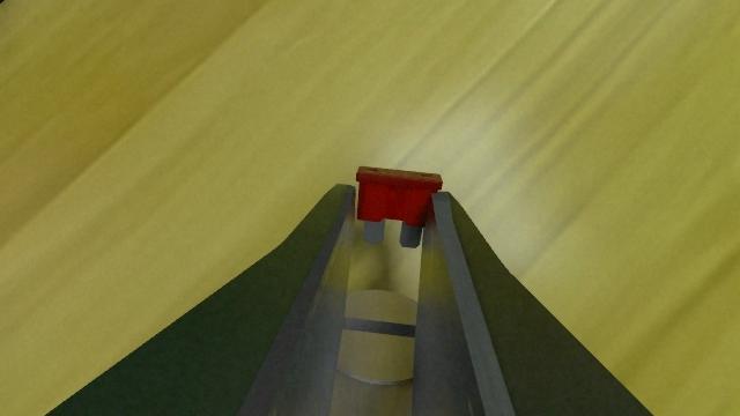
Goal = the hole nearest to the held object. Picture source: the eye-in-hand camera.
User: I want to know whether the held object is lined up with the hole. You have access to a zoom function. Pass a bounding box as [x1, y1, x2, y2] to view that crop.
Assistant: [230, 120, 470, 360]
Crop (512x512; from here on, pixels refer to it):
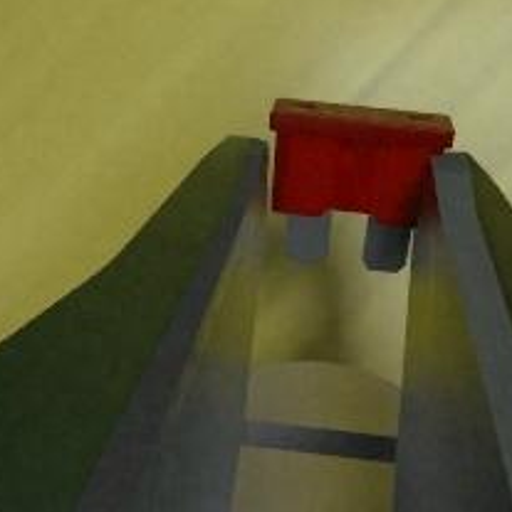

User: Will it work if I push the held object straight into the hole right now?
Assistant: No. Tilt the held object's tail end 5° away from the viewer, pivoting on its leading end. Shift the held object 6.1 mm toward the viewer. Then push it straight in.

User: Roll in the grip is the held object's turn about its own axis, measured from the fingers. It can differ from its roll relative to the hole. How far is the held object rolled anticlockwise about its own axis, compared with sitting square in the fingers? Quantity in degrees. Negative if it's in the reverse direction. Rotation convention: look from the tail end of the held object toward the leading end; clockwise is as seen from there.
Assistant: 0
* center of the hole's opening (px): [321, 441]
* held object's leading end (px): [343, 266]
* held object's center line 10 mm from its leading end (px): [352, 191]
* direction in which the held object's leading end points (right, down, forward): [-0.08, 0.89, 0.44]

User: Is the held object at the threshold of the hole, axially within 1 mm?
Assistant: no
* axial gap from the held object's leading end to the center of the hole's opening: 21.0 mm
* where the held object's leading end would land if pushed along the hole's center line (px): [325, 408]
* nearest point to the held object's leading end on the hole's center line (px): [340, 291]
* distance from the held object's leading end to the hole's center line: 6.1 mm
